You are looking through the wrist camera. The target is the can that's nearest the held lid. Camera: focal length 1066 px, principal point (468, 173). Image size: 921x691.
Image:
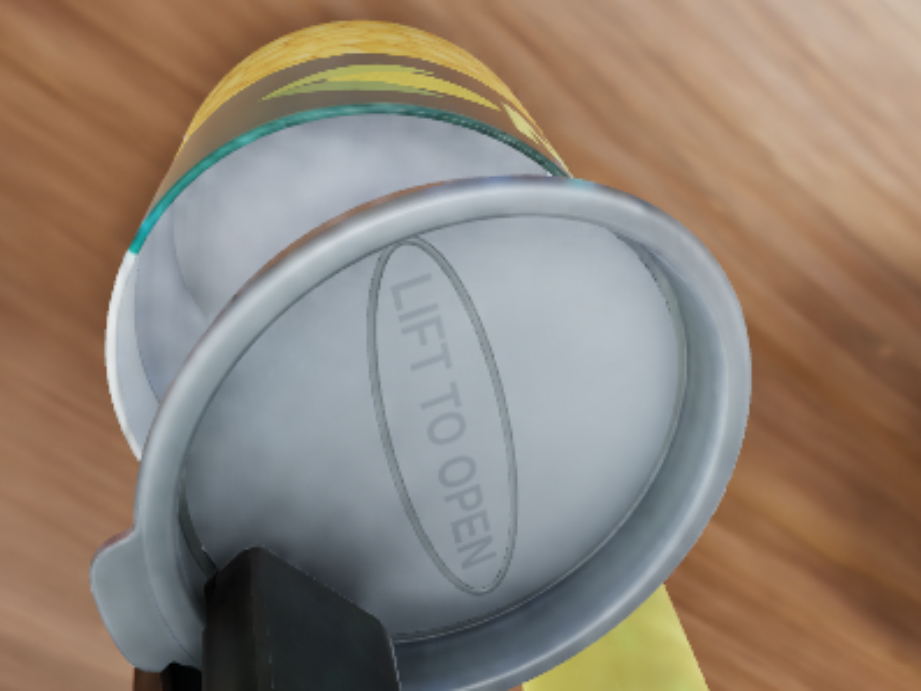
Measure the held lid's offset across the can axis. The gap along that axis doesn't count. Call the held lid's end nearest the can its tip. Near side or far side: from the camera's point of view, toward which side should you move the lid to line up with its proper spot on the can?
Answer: Near side
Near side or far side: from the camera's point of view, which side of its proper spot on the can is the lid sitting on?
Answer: Far side
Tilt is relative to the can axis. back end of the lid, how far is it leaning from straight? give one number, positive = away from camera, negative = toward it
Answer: +6°
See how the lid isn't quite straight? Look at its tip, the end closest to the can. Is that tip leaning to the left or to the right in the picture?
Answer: Left
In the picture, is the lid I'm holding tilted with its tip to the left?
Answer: Yes
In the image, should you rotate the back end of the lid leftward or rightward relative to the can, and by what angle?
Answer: Leftward, 12°
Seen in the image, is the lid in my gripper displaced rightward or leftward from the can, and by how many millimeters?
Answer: Rightward, 7.1 mm
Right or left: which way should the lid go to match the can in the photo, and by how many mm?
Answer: Left, 7.1 mm
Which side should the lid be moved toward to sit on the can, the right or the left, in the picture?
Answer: left
